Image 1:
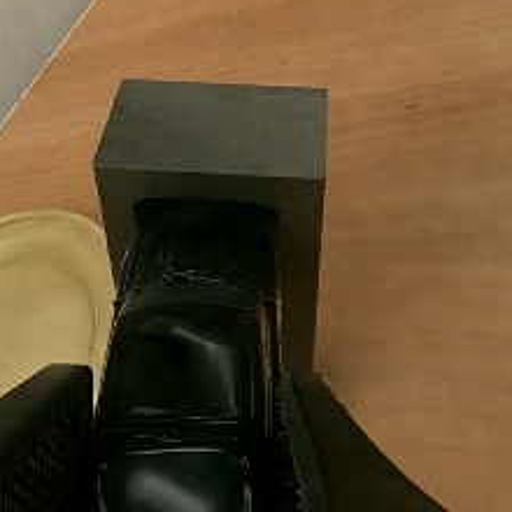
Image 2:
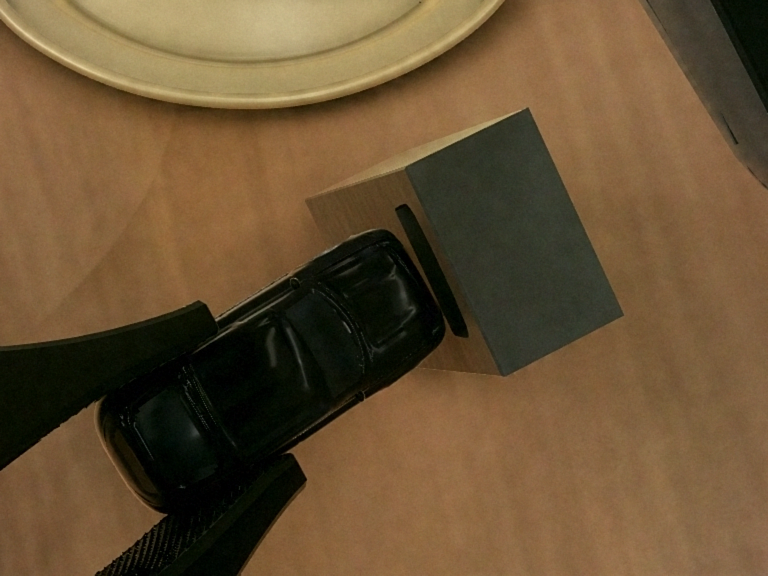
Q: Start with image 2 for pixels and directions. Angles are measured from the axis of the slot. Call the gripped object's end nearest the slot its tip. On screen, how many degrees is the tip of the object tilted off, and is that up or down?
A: 5°, up
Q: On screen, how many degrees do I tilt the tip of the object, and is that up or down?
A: 5°, down
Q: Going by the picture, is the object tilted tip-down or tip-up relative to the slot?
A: tip-up
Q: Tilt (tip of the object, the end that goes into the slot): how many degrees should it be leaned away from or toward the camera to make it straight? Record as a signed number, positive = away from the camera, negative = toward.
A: -4°
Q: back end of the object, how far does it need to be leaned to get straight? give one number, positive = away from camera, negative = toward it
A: +4°
